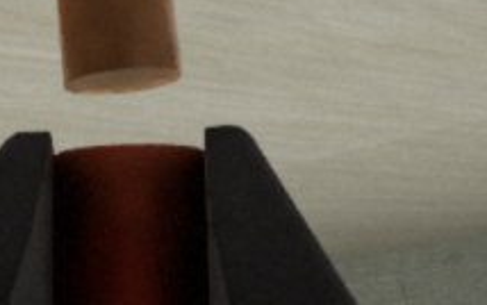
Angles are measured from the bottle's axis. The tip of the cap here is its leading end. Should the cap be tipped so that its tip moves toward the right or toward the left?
Its tip should move toward the left.
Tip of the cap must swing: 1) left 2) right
1
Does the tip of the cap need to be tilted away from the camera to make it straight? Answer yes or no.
yes
